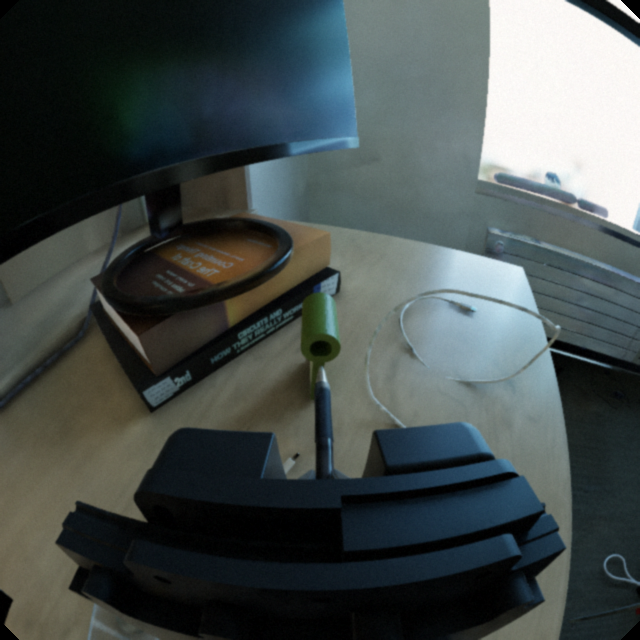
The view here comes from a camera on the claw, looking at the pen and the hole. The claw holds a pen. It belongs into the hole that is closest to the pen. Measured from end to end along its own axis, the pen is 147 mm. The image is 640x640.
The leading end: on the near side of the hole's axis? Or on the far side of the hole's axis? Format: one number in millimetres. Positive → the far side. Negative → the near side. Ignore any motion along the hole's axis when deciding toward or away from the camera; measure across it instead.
9.9
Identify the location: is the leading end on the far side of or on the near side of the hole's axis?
far side
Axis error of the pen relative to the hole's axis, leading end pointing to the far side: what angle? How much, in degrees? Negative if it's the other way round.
-1.9
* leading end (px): (321, 367)
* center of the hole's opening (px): (320, 349)
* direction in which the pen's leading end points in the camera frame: [-0.01, -0.63, 0.77]
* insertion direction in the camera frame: [-0.02, -0.61, 0.80]
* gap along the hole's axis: 7.8 mm
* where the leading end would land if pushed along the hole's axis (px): (320, 359)
